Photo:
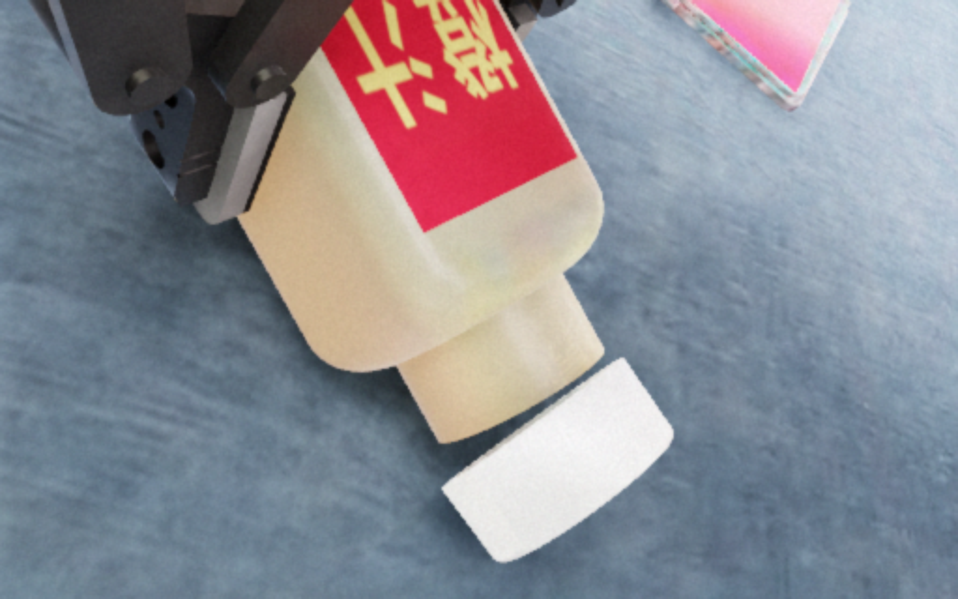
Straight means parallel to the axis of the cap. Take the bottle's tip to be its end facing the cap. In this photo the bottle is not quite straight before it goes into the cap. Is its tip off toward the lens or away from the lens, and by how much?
Away from the lens, 10.0°

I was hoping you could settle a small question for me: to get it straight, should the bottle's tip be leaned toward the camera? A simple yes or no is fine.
Yes

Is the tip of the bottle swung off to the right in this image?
No.

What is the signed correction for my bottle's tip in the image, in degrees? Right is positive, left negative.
6.6°

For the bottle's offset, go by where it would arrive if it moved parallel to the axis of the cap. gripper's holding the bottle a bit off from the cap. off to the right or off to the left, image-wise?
to the right

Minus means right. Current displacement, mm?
-1.3 mm
